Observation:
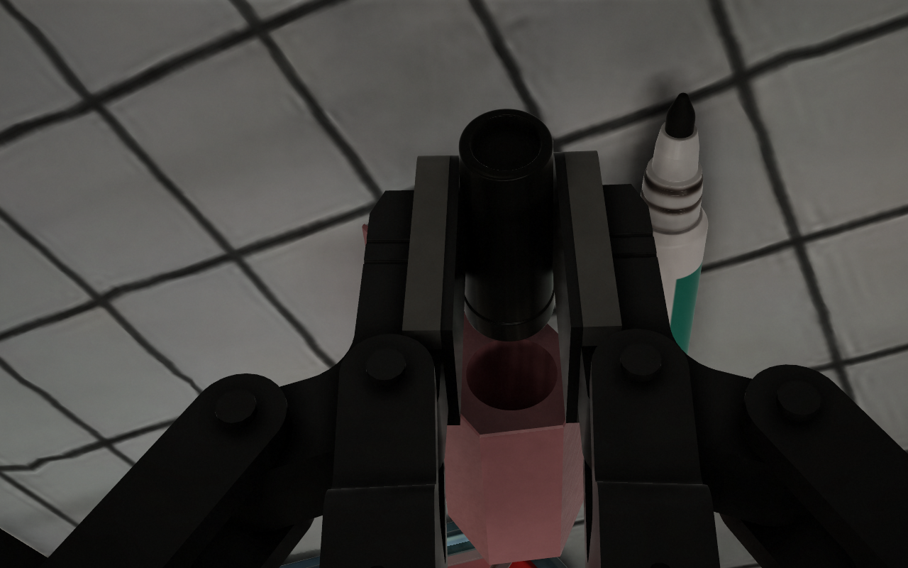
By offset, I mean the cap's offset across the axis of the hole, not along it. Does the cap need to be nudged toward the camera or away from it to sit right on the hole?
Toward it
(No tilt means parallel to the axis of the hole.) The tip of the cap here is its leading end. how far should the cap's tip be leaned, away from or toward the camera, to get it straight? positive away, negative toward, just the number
-10°
